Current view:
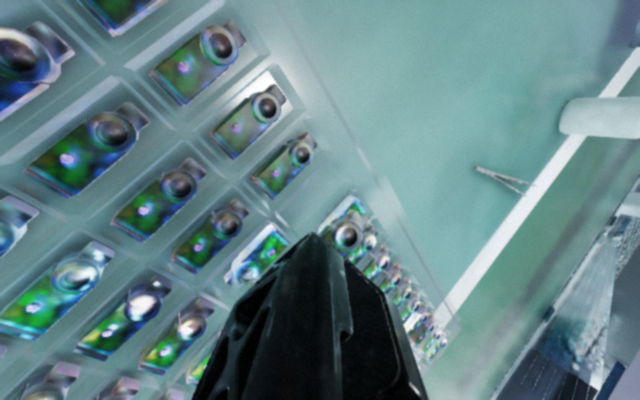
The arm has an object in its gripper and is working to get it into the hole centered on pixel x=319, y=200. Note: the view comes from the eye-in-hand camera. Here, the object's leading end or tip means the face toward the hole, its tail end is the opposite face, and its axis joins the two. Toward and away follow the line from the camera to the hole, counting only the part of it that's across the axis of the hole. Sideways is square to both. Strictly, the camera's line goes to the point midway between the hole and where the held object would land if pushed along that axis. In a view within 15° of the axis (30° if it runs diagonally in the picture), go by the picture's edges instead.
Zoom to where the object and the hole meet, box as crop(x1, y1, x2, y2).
crop(190, 130, 410, 350)
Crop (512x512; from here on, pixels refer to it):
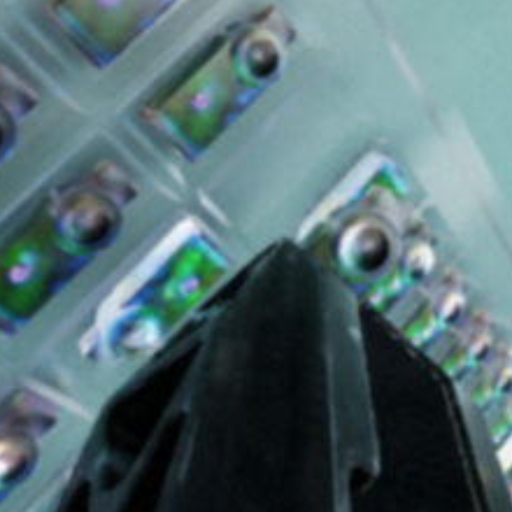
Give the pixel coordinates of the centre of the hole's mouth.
[301, 163]
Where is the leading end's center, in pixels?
[323, 264]
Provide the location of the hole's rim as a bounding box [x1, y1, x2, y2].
[199, 60, 387, 262]
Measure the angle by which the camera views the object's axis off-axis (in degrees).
23
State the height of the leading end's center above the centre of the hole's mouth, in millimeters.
24.5
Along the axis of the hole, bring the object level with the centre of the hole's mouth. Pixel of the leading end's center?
[260, 212]
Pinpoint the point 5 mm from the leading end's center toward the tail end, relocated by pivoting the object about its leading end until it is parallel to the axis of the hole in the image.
[339, 277]
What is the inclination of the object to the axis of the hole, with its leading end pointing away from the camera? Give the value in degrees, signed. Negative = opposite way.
21
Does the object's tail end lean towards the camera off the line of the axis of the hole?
yes
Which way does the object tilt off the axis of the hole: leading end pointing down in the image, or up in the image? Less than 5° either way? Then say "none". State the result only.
none
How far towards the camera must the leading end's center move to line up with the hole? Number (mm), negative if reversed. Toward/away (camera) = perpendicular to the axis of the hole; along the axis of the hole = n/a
-1.4
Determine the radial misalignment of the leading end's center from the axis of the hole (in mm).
13.4
